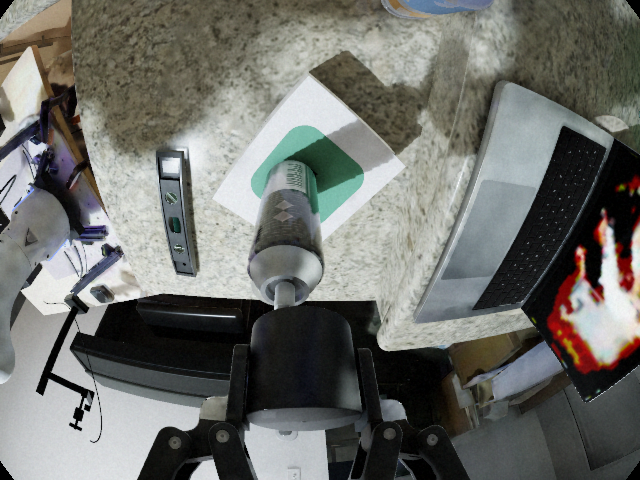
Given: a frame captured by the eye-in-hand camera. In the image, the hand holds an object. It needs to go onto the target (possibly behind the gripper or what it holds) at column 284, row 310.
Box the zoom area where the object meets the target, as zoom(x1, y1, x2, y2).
zoom(230, 290, 360, 420)
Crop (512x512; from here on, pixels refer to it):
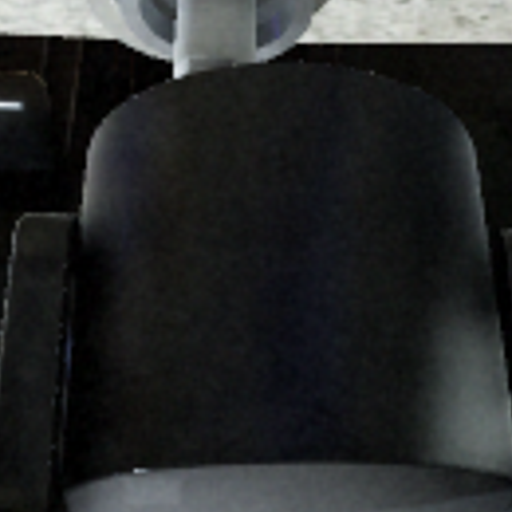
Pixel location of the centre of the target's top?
(214, 82)
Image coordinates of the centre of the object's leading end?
(281, 175)
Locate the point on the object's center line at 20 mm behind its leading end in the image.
(285, 311)
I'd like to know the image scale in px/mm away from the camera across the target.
4.0
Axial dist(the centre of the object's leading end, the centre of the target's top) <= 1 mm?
no
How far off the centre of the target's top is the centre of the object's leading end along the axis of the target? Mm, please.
17.0 mm
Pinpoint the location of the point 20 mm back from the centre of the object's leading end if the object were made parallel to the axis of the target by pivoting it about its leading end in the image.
(285, 311)
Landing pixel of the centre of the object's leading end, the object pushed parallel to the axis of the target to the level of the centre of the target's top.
(279, 73)
